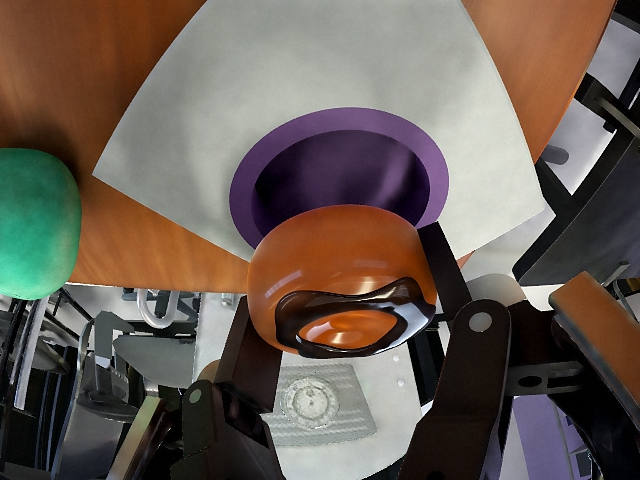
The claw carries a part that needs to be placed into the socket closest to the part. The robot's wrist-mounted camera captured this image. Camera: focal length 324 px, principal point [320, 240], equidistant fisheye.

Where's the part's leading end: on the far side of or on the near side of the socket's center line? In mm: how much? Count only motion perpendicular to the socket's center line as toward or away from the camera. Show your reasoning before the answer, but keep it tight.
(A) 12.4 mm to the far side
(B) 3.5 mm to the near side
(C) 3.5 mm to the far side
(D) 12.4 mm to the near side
Leading end at [338, 263], socket at [342, 208]
Gap along the axis ≈ 13.5 mm
Pushed straight in, it lands at [333, 233]
Its miss has a component of 23.5 px to the far side
Scale that way ≈ 1.9 px/mm
Offset = 23.5 / 1.9 = 12.4 mm
Answer: A

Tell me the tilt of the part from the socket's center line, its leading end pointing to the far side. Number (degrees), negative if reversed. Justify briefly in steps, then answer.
If it were straight, the part would be seen about 55° from end-on
It's seen about 54° from end-on
Its rear end leans 55 - 54 = 1° to the near side, so its leading end points to the far side
Answer: +1
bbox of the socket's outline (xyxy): [251, 129, 429, 262]
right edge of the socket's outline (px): [429, 194]
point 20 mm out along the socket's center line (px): [351, 255]
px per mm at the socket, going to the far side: 2.1
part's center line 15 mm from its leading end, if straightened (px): [343, 301]
